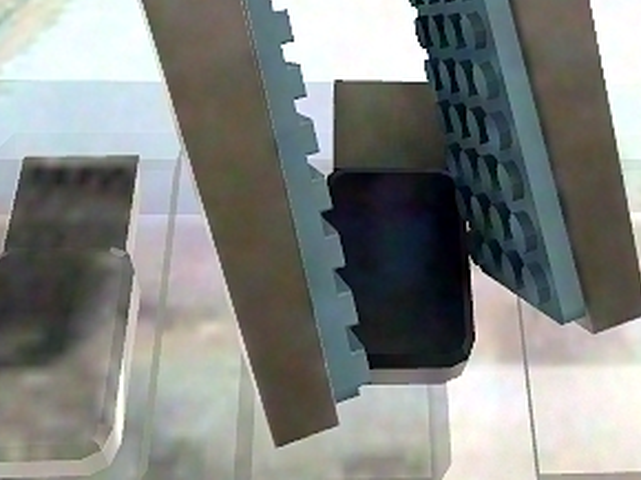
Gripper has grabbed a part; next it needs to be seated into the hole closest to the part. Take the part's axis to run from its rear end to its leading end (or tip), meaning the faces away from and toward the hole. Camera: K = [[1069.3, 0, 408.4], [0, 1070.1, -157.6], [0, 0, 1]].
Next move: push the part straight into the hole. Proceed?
No. Swing the part's rear end 2.3° farther from the camera, pivoting on its leading end. Move the part 4 mm left and 6 mm closer to the camera. Then slide it straight in.

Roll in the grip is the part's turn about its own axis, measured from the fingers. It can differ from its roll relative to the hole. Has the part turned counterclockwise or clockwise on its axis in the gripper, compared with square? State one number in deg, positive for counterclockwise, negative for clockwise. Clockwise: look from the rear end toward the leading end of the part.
-17.3
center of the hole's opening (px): [344, 292]
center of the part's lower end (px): [388, 234]
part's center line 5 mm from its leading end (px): [393, 215]
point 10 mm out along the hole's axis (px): [348, 250]
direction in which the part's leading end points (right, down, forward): [-0.10, 0.66, 0.75]
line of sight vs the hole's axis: 20.8°
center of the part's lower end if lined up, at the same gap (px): [344, 287]
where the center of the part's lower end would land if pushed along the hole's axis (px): [388, 239]
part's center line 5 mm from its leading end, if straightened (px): [392, 213]
